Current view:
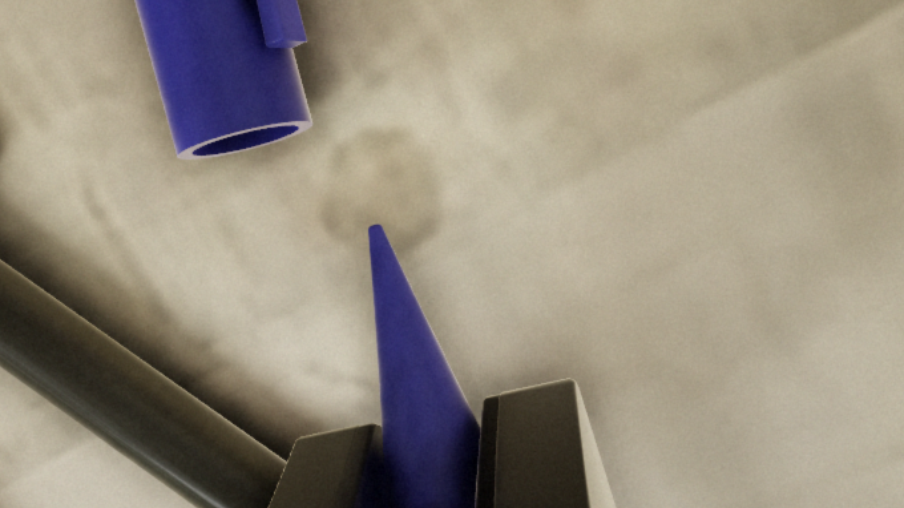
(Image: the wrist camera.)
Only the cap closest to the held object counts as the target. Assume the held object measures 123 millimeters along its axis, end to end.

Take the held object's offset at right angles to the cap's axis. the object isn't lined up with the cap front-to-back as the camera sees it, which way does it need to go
back, away from the camera
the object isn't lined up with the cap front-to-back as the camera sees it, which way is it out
forward, toward the camera
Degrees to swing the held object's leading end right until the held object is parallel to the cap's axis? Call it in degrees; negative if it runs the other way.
0
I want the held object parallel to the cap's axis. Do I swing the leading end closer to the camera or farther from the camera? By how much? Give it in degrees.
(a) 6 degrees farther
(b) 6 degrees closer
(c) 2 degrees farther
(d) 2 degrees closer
b
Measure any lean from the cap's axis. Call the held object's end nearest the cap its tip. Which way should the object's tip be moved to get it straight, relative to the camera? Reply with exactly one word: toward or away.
toward
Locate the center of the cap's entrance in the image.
(246, 140)
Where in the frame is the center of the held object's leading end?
(374, 224)
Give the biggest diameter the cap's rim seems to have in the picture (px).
110
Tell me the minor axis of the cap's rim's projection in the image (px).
16
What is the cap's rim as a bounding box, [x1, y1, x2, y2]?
[192, 125, 299, 155]
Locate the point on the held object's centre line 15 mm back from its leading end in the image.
(425, 418)
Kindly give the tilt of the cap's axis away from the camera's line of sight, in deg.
82
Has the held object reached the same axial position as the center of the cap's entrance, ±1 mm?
no
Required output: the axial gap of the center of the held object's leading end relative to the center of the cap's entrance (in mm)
9.8
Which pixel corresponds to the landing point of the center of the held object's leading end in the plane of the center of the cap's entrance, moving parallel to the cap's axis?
(340, 100)
